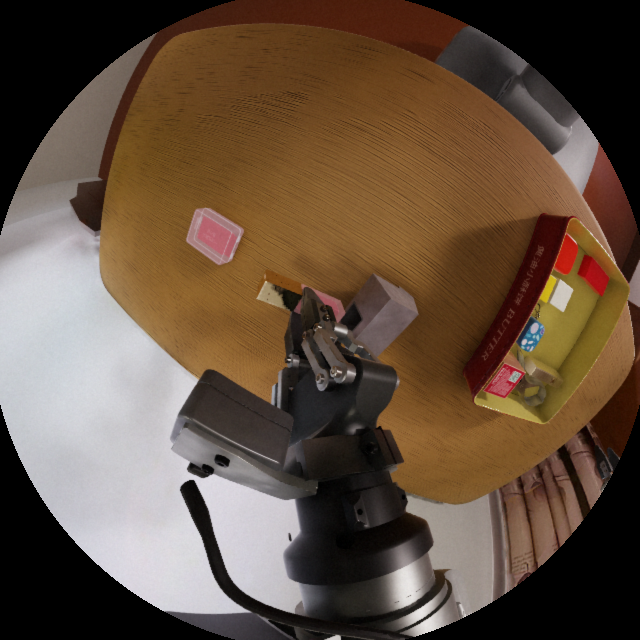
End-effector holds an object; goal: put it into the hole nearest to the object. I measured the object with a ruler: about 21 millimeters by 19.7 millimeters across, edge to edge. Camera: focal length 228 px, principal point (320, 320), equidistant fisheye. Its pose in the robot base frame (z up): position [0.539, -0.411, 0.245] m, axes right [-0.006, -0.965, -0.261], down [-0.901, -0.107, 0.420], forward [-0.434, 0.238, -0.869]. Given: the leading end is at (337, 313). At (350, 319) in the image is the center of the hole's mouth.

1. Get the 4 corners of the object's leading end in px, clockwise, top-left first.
(341, 300), (346, 313), (334, 327), (330, 314)

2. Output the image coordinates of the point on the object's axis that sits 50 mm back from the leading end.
(292, 295)

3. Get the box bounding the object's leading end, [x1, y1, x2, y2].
[330, 300, 346, 327]

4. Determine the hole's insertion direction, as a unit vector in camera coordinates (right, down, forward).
[0.84, 0.30, 0.46]

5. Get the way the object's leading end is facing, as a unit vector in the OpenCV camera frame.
[0.84, 0.31, 0.45]

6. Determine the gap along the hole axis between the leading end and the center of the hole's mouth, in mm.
9.4 mm

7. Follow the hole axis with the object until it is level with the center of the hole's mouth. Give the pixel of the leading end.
(345, 316)

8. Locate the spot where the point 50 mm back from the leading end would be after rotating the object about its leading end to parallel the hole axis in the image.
(292, 296)

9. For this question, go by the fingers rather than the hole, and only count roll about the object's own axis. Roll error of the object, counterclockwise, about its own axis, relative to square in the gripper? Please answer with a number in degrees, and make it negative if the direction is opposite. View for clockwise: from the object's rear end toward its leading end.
0.3

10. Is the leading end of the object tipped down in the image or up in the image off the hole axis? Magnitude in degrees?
down, 0.8 deg

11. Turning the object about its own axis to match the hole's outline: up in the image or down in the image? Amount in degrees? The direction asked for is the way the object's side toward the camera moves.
up, 0.2 deg

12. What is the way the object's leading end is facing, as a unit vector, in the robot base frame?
[-0.48, -0.74, -0.48]

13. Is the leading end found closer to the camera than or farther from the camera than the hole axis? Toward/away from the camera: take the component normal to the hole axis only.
farther

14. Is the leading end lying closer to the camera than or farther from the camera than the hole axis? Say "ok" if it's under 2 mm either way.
farther

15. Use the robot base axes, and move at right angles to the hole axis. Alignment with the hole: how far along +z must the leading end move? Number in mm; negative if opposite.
8.2

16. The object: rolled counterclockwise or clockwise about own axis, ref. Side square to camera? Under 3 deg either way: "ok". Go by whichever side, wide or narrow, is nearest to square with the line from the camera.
clockwise

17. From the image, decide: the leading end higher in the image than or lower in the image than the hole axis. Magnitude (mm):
higher, 0.9 mm

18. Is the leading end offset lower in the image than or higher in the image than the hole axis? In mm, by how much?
higher, 0.9 mm

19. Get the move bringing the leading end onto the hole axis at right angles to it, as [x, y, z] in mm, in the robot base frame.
[1.3, -6.4, 8.2]
